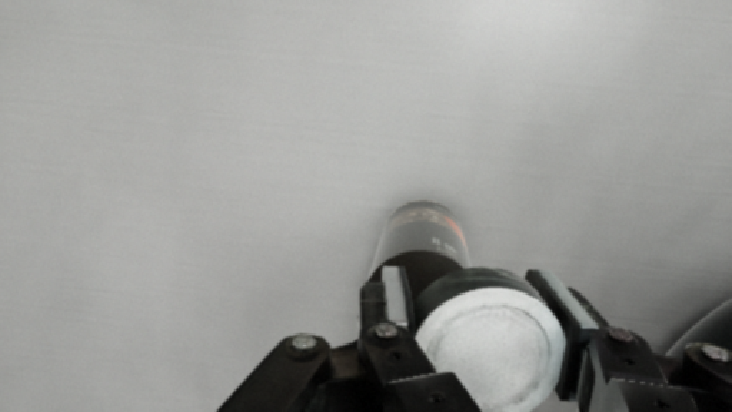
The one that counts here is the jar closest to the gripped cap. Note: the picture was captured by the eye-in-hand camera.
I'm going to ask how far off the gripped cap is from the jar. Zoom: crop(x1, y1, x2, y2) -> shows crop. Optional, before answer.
crop(310, 92, 630, 412)
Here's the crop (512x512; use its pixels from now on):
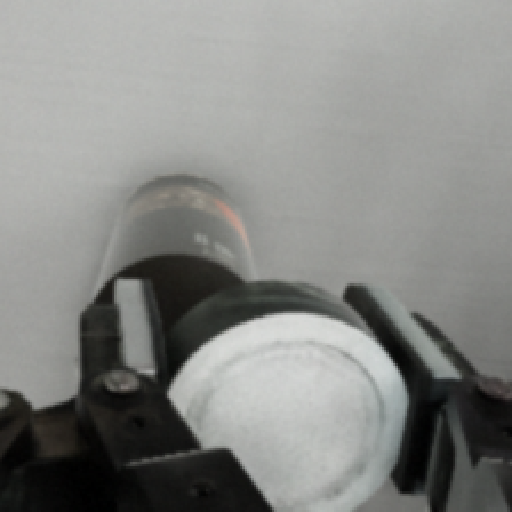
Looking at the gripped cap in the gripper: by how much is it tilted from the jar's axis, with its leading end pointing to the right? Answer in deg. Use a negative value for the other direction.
-8
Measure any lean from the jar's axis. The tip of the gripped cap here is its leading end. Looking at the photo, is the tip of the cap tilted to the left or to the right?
To the left.
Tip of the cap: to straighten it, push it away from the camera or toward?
Away
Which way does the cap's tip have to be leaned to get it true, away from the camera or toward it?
Away
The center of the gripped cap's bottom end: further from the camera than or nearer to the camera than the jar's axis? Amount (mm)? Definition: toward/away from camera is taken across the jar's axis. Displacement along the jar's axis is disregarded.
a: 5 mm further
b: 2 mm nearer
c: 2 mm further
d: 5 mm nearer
d
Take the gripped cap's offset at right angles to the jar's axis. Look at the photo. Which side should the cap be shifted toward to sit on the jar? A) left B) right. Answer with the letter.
A
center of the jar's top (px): (176, 344)
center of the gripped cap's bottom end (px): (265, 386)
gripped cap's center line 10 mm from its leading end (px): (279, 420)
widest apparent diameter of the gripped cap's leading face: 235 px
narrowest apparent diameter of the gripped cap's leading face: 200 px
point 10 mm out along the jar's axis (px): (176, 363)
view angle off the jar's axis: 22°
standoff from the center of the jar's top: 33 mm
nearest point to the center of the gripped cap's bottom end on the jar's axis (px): (174, 417)
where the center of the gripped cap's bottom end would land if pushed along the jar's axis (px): (250, 317)
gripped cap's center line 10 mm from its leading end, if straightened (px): (270, 413)
